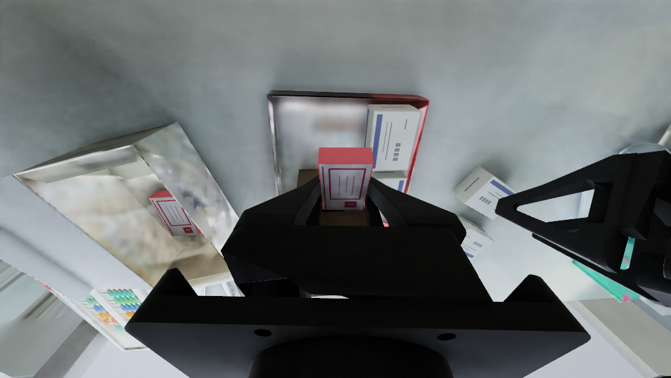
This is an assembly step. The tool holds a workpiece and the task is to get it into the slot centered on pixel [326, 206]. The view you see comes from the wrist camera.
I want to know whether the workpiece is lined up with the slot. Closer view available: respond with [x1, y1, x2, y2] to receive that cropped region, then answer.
[290, 100, 420, 230]
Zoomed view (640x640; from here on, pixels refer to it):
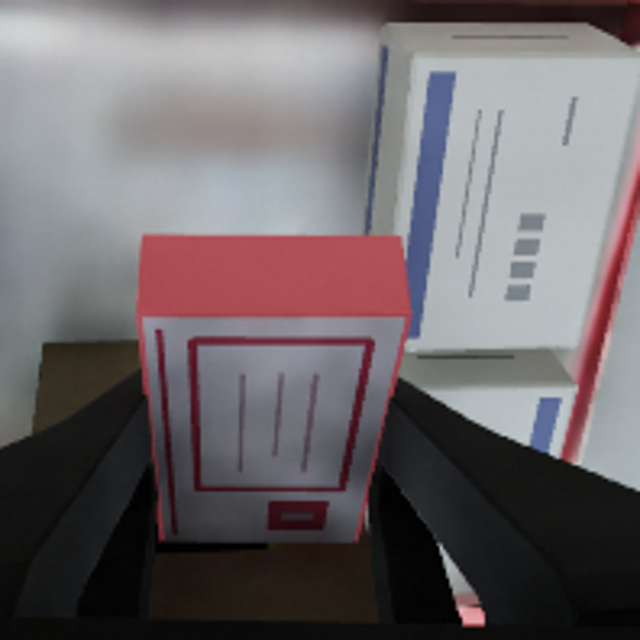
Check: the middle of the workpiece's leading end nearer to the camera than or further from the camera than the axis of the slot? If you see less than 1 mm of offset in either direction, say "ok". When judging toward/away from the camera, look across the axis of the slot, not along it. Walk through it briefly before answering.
Leading end at (258, 507), slot at (177, 526)
Gap along the axis ≈ 4.4 mm
Pushed straight in, it lands at (257, 530)
Its miss has a component of 1.2 px nearer to the camera
Scale that way ≈ 3.93 px/mm
Offset = 1.2 / 3.93 = 0.3 mm
=> ok
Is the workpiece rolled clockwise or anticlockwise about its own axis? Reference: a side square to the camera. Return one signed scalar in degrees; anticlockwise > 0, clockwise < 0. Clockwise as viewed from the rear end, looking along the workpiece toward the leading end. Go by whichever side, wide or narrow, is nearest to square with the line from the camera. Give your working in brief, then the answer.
Across its leading end, its midline runs from (161, 507) to (355, 507)
Square to the camera, that would run from (161, 501) to (355, 514)
So it's rolled about 4° anticlockwise
=> 4
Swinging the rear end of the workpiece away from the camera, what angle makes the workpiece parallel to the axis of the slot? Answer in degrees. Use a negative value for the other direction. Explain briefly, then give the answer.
If it were straight, the workpiece would be seen about 53° from end-on
It's seen about 30° from end-on
Its rear end leans 53 - 30 = 23° nearer to the camera, so its leading end points further from the camera
=> 23
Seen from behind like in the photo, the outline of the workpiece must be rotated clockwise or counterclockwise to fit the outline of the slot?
counterclockwise
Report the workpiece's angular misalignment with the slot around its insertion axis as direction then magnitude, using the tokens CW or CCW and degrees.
CW 5
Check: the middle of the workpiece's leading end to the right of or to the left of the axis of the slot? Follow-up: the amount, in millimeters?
12.4 mm right
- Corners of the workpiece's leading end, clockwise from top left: (162, 474), (352, 474), (358, 542), (159, 542)
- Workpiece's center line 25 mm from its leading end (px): (264, 415)
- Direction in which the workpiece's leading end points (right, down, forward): [0.00, 0.55, 0.84]
